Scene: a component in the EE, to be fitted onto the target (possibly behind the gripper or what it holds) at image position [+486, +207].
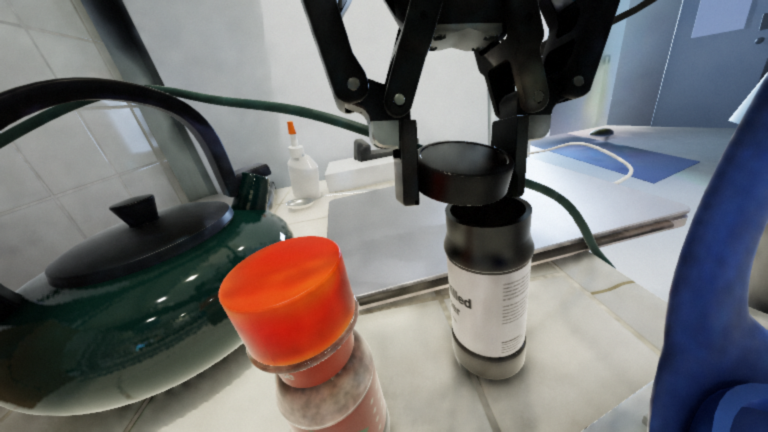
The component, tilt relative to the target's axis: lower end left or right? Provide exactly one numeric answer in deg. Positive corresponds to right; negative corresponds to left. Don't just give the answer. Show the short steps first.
Lower end at [458, 182]
10 mm back along its center line: [461, 163]
If it were straight, that would be at [457, 162]
The difference has a component of 4.0 px right
At about 2.19 px/mm, that's 4.0 / 2.19 = 1.8 mm
Its back end leans asin(1.8 / 10) = 10° that way, so its lower end points left
=> -10
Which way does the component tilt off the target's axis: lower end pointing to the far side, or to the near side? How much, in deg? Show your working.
If it were straight, the component would be seen about 70° from end-on
It's seen about 64° from end-on
Its back end leans 70 - 64 = 6° to the near side, so its lower end points to the far side
=> Far side, 6°
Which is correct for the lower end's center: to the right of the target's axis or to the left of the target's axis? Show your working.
Lower end at [458, 182], target at [486, 207]
Gap along the axis ≈ 13.9 mm
Pushed straight on, it lands at [459, 207]
Its miss has a component of 26.7 px left
Scale that way ≈ 2.08 px/mm
Offset = 26.7 / 2.08 = 12.8 mm
=> Left
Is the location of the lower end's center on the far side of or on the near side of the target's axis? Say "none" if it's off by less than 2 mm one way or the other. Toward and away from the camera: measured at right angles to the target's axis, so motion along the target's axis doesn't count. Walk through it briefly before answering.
Lower end at [458, 182], target at [486, 207]
Gap along the axis ≈ 13.9 mm
Pushed straight on, it lands at [459, 207]
Its miss has a component of 0.7 px to the far side
Scale that way ≈ 0.85 px/mm
Offset = 0.7 / 0.85 = 0.8 mm
=> none
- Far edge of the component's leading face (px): [460, 164]
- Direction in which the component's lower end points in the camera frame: [0.02, 0.83, 0.56]
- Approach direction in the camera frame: [0.16, 0.89, 0.43]
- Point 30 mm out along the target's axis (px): [486, 147]
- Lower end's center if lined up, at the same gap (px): [486, 181]
